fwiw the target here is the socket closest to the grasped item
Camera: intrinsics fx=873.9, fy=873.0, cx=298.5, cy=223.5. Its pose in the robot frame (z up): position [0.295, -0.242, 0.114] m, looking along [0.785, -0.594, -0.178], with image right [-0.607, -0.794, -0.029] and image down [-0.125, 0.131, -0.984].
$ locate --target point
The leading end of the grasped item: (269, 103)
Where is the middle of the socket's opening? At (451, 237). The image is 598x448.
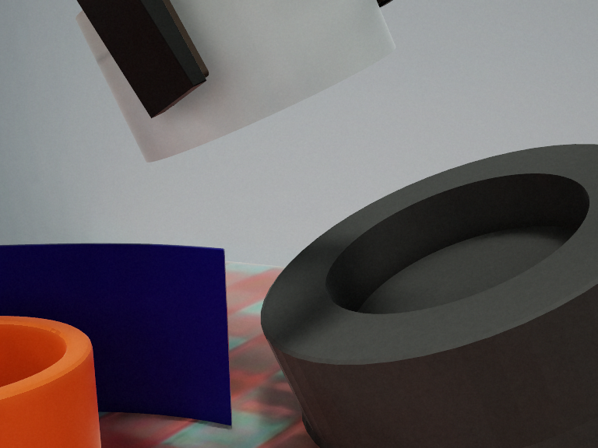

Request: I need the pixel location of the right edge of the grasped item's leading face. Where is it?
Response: (395, 46)
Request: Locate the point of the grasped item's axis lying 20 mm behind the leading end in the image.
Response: (241, 40)
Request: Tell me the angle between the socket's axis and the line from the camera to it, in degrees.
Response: 67
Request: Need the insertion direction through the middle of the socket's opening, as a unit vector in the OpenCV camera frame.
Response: [0.39, 0.87, 0.31]
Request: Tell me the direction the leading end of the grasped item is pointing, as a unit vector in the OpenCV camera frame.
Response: [0.41, 0.89, 0.21]
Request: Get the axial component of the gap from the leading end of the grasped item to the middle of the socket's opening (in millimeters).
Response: 59
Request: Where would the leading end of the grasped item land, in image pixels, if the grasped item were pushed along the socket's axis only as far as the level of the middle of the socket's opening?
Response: (345, 273)
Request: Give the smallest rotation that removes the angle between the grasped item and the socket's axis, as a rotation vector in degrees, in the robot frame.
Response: [-3, -5, 2]
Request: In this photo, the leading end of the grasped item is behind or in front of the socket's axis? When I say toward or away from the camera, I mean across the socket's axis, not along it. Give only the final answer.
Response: Behind
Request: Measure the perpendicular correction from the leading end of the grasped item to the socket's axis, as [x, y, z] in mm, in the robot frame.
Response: [-24.7, -21.9, 11.9]
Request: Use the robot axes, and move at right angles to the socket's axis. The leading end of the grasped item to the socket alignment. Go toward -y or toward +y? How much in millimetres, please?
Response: 22 mm -y
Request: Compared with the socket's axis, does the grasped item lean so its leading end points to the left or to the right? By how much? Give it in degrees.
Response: 1 degree right
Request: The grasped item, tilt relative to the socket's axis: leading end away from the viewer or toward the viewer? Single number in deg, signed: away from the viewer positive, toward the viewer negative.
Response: -6
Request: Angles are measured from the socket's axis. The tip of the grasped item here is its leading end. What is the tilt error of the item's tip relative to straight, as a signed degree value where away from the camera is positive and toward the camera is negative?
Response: -6°
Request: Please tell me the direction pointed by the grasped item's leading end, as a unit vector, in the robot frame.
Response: [-0.20, -0.33, -0.92]
